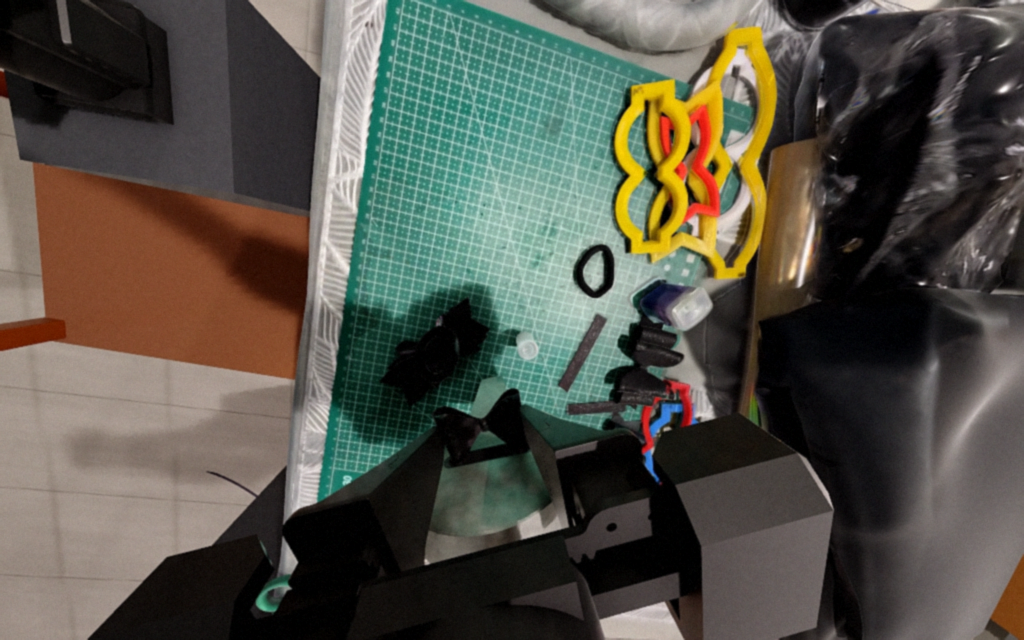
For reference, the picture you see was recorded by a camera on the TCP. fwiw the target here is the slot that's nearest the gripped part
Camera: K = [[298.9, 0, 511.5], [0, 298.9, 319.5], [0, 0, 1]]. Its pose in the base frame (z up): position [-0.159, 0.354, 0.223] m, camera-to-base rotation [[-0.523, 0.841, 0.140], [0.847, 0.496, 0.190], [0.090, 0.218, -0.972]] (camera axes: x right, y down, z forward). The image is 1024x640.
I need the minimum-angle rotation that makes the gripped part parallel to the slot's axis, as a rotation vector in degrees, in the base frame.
[3, -3, 0]

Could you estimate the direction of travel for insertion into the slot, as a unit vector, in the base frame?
[0.73, 0.68, 0.00]

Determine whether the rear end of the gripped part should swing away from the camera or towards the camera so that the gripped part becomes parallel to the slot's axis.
Away

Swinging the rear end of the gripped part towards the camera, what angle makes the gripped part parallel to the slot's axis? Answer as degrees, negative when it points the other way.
-4
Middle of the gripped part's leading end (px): (489, 451)
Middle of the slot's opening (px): (490, 453)
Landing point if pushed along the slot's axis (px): (490, 453)
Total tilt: 4°
